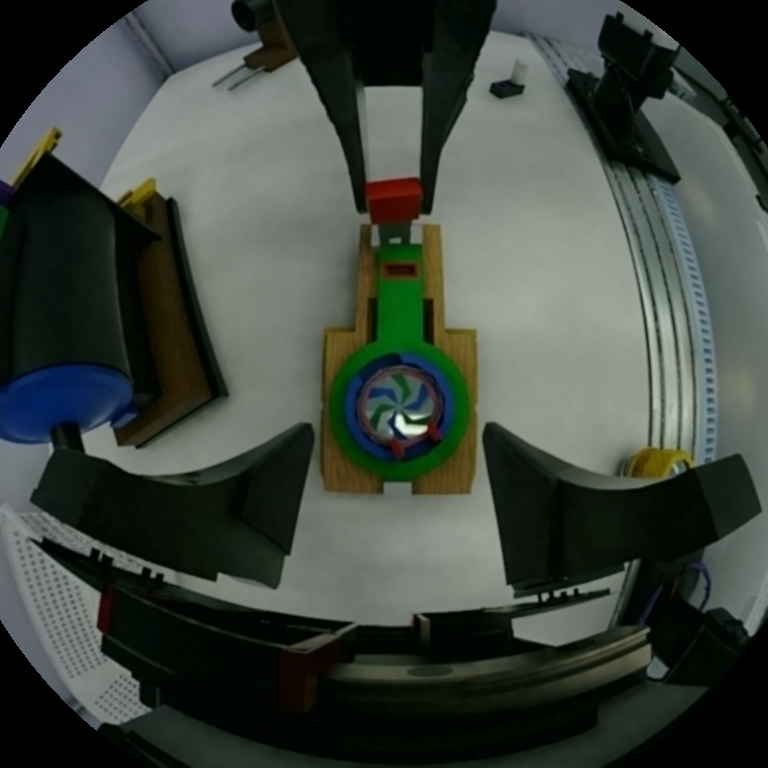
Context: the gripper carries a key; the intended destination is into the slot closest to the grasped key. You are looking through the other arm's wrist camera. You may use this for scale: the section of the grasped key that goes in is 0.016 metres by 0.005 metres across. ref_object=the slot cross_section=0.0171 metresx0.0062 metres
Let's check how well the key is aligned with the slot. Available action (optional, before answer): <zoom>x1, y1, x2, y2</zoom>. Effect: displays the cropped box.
<zoom>310, 160, 460, 310</zoom>
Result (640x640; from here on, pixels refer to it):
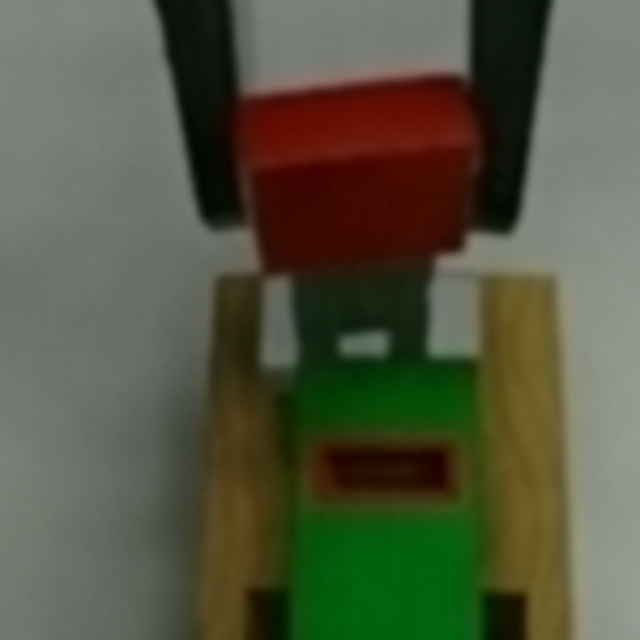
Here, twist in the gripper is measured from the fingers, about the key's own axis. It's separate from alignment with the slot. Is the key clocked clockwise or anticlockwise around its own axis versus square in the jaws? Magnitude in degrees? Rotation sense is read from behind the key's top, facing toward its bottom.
10° anticlockwise
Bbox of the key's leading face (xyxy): [304, 345, 421, 382]
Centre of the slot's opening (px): [386, 470]
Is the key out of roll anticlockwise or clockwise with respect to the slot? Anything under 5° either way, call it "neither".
Anticlockwise
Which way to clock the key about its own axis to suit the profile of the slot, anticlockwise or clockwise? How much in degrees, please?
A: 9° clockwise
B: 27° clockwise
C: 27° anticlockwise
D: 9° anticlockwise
A
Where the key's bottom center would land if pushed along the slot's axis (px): [367, 470]
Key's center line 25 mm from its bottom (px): [359, 262]
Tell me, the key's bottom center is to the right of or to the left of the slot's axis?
Left
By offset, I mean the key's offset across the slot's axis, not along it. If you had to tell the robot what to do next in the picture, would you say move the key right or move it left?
I'd say move it right.
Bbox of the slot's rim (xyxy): [326, 450, 445, 490]
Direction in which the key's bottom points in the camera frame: [0.05, 0.03, 1.00]
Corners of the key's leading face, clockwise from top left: [304, 359], [416, 345], [421, 368], [307, 382]
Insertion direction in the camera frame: [0.05, 0.08, 1.00]
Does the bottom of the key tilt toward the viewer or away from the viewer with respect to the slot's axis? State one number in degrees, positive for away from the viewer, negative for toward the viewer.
3
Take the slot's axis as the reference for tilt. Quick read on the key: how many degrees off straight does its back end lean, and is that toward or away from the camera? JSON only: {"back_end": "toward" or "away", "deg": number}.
{"back_end": "toward", "deg": 3}
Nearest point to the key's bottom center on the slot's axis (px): [385, 363]
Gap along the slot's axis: 32 mm
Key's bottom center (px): [362, 363]
